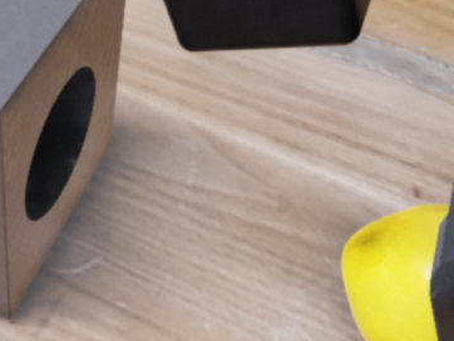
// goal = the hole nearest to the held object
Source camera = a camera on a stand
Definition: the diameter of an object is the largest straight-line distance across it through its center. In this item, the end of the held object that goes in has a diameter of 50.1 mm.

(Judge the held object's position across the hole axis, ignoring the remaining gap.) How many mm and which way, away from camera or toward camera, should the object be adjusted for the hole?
14 mm toward the camera.
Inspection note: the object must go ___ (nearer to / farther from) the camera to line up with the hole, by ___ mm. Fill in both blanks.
Nearer to, 14 mm
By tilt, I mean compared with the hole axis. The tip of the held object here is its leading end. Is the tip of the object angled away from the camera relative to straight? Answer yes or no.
no
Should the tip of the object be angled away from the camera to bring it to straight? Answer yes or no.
yes
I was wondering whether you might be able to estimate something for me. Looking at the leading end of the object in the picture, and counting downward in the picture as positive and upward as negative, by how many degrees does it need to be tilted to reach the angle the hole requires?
+7°
